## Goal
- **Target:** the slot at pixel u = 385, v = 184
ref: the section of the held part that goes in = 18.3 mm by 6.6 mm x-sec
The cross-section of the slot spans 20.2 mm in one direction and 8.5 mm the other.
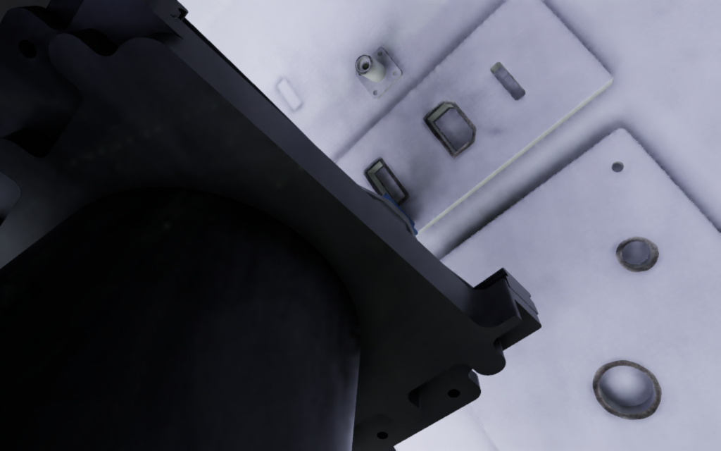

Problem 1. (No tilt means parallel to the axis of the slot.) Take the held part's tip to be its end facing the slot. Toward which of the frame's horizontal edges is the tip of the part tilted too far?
Toward the top edge
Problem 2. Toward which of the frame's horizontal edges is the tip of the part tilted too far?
Toward the top edge
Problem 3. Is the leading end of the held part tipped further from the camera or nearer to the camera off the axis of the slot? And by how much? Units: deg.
15 degrees further
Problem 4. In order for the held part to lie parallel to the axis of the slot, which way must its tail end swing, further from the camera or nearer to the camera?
further
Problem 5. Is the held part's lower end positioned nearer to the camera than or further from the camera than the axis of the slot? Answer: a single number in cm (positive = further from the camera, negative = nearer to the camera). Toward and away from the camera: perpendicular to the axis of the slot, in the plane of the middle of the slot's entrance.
-0.69
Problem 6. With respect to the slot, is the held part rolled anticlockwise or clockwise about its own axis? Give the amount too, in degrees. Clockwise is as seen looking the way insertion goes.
0 degrees
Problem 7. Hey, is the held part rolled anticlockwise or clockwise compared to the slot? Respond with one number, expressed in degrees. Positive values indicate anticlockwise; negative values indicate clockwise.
0
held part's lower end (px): (395, 212)
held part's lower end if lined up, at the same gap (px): (380, 183)
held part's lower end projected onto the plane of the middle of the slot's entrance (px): (399, 212)
